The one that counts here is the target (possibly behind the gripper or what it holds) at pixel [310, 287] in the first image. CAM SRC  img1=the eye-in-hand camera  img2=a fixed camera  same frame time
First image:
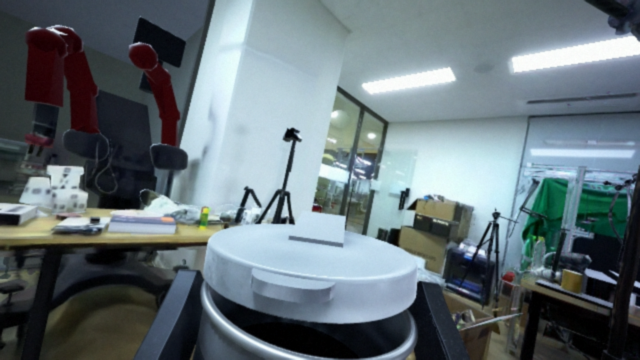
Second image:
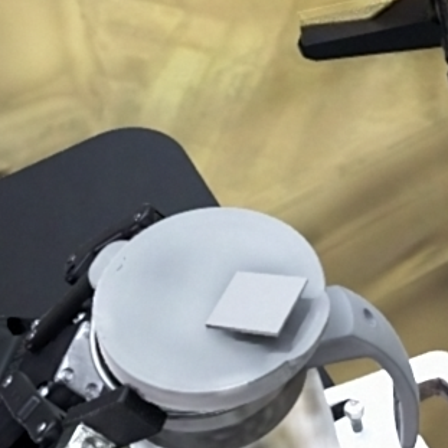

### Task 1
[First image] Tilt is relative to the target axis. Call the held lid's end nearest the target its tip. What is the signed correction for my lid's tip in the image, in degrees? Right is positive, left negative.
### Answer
-5.1°
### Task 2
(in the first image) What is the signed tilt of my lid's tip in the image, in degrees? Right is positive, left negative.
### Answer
5.1°
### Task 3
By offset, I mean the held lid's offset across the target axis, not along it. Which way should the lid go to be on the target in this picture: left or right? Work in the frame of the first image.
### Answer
right
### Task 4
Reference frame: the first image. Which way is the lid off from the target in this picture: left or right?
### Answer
left
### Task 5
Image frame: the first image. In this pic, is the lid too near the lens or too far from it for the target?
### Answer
Too far
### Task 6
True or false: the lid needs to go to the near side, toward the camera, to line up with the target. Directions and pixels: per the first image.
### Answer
True
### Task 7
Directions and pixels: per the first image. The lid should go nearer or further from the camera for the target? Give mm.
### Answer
Nearer, 7.1 mm.
